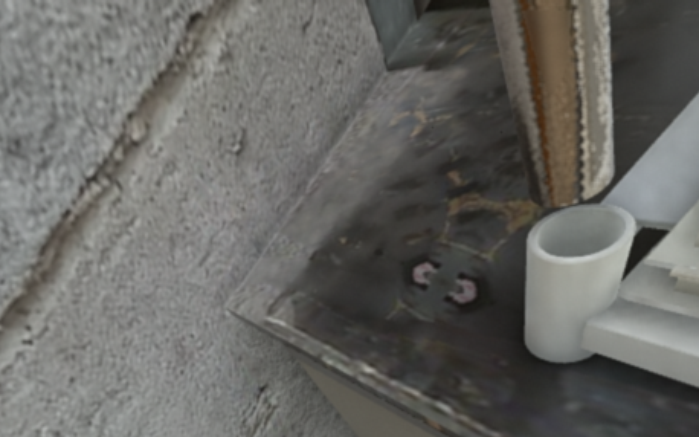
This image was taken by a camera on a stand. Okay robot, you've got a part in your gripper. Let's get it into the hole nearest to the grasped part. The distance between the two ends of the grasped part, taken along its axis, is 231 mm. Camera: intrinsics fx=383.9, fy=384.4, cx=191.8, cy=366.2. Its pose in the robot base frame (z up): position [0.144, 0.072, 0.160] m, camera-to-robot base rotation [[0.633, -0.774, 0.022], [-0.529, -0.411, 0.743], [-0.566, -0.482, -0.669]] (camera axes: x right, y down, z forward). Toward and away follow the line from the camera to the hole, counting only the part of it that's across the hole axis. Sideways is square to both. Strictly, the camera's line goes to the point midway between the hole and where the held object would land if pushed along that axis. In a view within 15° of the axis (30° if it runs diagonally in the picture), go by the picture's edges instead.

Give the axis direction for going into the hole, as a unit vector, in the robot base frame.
[0.00, 0.00, -1.00]
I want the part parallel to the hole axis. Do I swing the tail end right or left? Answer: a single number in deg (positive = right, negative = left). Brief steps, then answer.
Bottom at (569, 183)
30 mm back along its center line: (556, 77)
If it were straight, that would be at (582, 66)
The difference has a component of 27.2 px left
At about 6.95 px/mm, that's 27.2 / 6.95 = 3.9 mm
Its tail end leans asin(3.9 / 30) = 7° that way, so its bottom points right
So: +7
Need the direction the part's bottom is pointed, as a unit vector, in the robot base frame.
[0.06, -0.12, -0.99]
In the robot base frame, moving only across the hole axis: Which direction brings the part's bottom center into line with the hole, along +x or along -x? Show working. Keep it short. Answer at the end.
Move right ≈ 2.9 mm, along [0.37, -0.93, 0.00]
Move to the far side ≈ -8.3 mm, along [0.93, 0.37, 0.00]
x: 2.9 × 0.37 + -8.3 × 0.93 = -6.6 mm
So: -x
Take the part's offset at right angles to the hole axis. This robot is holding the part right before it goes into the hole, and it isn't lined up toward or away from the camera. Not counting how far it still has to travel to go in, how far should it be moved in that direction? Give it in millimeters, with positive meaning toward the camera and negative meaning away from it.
+8.3 mm
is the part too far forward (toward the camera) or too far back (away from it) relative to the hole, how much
too far back, 8.3 mm
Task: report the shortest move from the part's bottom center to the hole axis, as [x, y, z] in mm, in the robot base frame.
[-6.7, -5.8, 0.0]
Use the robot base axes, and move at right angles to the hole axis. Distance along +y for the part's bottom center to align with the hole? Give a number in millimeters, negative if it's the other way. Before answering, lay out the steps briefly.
Move right ≈ 2.9 mm, along [0.37, -0.93, 0.00]
Move to the far side ≈ -8.3 mm, along [0.93, 0.37, 0.00]
y: 2.9 × -0.93 + -8.3 × 0.37 = -5.8 mm
So: -5.8
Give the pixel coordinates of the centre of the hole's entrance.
(578, 232)
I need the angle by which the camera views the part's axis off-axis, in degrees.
48
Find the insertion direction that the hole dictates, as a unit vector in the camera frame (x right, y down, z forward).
[0.57, 0.48, 0.67]
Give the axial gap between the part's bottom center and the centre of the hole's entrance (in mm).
9.2
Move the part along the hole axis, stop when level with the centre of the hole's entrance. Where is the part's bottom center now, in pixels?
(566, 210)
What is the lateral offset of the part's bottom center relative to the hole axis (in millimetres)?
8.8
